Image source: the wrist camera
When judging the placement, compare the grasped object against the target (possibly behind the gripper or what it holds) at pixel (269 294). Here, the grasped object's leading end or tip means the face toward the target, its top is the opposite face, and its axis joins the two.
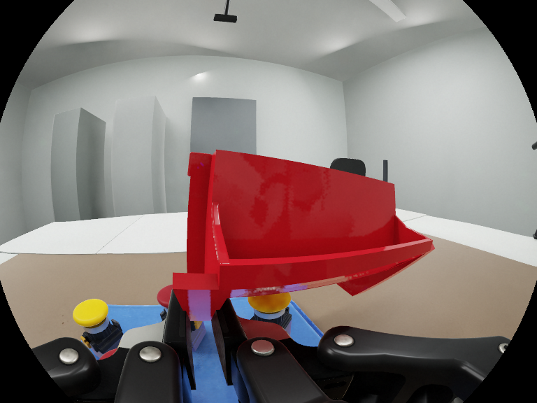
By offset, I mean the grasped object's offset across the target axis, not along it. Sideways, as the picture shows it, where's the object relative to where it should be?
Too far left
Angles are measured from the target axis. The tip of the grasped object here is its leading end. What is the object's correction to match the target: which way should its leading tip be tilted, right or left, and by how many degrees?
Right, 8 degrees
